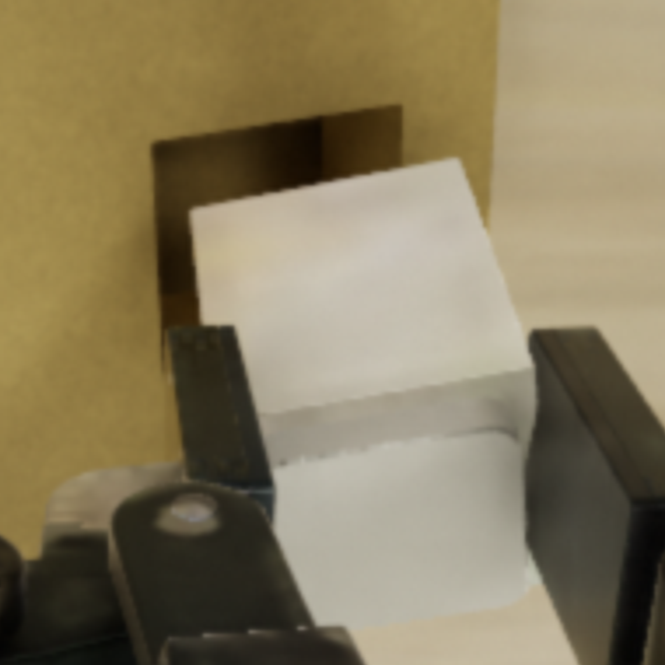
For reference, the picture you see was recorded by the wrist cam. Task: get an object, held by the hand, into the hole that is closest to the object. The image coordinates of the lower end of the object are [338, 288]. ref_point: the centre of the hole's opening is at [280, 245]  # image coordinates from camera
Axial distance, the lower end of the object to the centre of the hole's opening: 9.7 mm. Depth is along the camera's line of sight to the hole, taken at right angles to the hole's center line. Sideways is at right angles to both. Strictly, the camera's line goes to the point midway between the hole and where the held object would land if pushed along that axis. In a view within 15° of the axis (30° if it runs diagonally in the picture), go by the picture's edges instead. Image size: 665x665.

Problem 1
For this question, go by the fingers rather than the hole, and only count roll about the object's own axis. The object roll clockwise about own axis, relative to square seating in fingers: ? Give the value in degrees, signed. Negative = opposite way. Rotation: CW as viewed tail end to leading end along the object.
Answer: -11.7
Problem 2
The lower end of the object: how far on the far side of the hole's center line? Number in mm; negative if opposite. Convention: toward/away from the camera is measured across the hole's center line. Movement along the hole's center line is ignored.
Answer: 4
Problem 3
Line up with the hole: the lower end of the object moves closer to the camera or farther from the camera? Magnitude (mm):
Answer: Closer, 4 mm
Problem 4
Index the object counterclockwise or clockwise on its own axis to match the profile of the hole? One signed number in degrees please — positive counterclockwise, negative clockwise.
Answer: -10.6
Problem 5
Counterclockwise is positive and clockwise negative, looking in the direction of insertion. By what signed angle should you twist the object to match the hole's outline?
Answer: -10.6°
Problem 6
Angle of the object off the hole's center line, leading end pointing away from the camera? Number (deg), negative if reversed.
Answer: 0.0
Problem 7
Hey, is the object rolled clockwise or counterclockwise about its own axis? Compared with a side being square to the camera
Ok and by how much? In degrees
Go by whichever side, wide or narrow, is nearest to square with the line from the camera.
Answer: Clockwise, 3.1°
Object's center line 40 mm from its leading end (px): [390, 518]
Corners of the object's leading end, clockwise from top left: [188, 208], [459, 155], [477, 362], [232, 405]
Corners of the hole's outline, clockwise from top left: [151, 142], [402, 103], [397, 339], [163, 382]
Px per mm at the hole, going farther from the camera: 6.8
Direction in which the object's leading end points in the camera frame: [-0.01, -0.64, 0.77]
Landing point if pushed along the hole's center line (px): [308, 259]
